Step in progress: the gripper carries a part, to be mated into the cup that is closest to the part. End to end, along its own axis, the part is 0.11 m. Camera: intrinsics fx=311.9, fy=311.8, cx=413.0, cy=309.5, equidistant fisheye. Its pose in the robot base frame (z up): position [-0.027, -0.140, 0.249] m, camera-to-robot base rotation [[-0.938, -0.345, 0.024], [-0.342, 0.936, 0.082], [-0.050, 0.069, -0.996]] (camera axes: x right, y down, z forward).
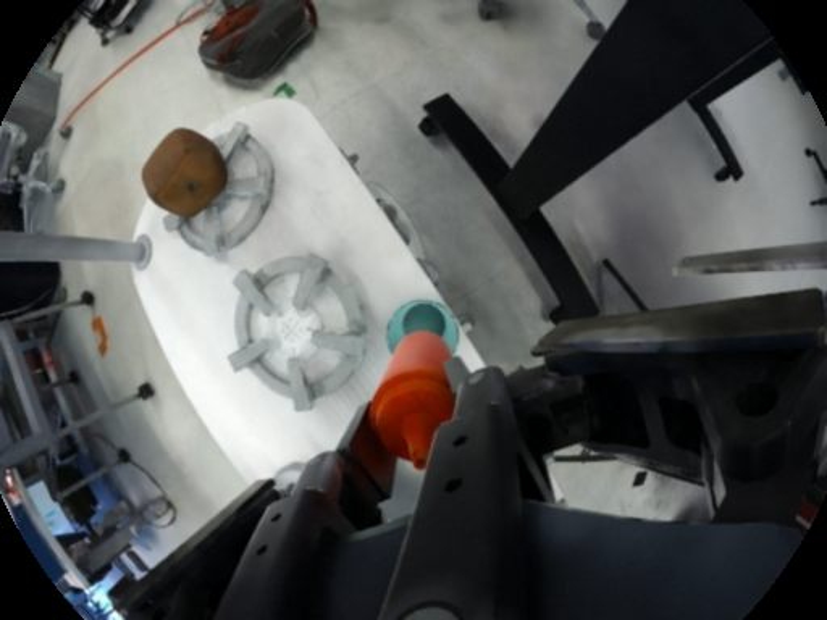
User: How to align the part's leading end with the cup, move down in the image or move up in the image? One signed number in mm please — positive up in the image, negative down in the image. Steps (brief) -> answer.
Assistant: Leading end at [422, 358], cup at [422, 336]
Gap along the axis ≈ 15.7 mm
Pushed straight in, it lands at [423, 353]
Its miss has a component of 16.7 px down in the image
Scale that way ≈ 1.52 px/mm
Offset = 16.7 / 1.52 = 11.0 mm
Answer: +11.0
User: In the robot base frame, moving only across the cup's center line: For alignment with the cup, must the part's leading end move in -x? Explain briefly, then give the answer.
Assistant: Move right ≈ -0.4 mm, along [-0.94, -0.34, 0.00]
Move down in the image ≈ -11.0 mm, along [-0.34, 0.94, 0.00]
x: -0.4 × -0.94 + -11.0 × -0.34 = 4.1 mm
Answer: No
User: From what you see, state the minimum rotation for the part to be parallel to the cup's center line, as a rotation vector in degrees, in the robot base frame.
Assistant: [1, 1, 0]
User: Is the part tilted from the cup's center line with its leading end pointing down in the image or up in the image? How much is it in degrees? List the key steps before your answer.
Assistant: Leading end at [422, 358]
50 mm back along its center line: [421, 386]
If it were straight, that would be at [420, 383]
The difference has a component of 2.5 px down in the image
At about 2.14 px/mm, that's 2.5 / 2.14 = 1.2 mm
Its rear end leans asin(1.2 / 50) = 1° that way, so its leading end points up in the image
Answer: 1° up
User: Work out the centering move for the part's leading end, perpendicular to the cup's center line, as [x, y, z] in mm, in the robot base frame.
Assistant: [4.2, -10.2, 0.0]
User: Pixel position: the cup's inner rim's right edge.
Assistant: [457, 336]
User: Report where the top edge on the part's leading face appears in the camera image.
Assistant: [422, 330]
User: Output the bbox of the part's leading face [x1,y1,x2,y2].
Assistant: [394, 330, 450, 385]
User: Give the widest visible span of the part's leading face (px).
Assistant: 57
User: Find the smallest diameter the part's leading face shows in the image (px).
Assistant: 54
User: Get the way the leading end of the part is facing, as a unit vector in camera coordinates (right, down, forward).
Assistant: [0.04, -0.09, 1.00]
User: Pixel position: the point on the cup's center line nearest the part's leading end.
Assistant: [421, 340]
